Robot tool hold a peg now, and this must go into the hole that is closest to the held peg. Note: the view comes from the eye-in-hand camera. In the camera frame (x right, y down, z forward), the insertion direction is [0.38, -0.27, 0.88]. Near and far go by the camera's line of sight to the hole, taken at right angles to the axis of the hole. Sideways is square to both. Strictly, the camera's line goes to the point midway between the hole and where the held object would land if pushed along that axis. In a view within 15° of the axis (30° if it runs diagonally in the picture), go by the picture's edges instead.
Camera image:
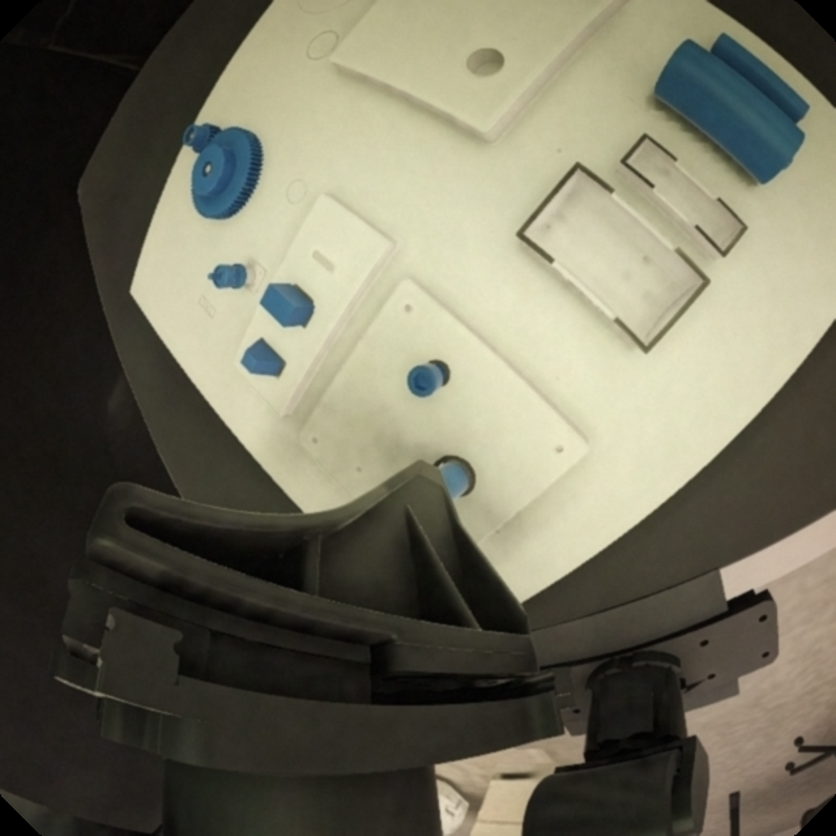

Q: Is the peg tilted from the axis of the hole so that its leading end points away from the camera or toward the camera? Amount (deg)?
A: Away, 4 degrees

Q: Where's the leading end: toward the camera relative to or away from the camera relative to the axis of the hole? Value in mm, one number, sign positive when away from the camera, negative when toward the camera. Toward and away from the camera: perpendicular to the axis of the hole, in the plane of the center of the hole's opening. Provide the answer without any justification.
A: -1.9

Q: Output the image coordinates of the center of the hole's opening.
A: x=453, y=476

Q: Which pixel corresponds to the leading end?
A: x=452, y=479

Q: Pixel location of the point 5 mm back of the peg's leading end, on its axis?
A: x=448, y=482

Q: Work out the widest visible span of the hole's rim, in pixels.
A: 36 px

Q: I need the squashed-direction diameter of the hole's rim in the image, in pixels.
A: 31 px

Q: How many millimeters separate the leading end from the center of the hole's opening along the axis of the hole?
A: 5.3 mm

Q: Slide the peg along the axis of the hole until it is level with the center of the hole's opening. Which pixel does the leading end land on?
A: x=456, y=474
